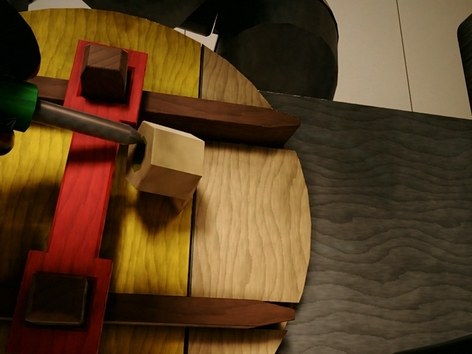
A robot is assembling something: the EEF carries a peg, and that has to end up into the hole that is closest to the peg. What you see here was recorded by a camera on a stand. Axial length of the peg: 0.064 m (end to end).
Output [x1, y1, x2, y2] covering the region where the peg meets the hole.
[50, 70, 180, 200]
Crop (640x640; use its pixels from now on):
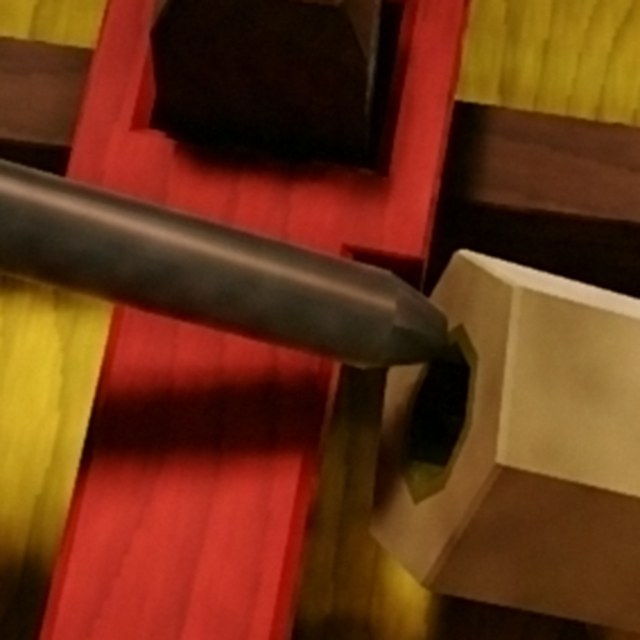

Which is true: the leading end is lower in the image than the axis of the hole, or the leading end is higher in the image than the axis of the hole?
Higher

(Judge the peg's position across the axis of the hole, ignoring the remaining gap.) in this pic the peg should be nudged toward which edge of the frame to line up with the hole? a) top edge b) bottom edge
b

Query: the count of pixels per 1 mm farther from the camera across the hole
4.7

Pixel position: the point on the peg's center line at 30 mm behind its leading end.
[37, 227]

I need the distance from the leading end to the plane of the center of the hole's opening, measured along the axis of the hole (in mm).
1.7 mm

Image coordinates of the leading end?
[438, 336]

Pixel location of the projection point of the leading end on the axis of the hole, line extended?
[417, 409]

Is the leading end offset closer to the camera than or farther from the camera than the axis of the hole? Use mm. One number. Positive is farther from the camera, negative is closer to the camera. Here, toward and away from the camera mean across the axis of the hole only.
-0.6

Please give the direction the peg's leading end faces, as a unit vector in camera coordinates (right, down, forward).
[0.81, 0.21, 0.55]

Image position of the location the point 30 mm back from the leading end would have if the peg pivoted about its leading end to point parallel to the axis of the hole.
[35, 231]

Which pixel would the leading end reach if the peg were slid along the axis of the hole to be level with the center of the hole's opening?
[458, 342]

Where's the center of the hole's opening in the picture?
[438, 414]
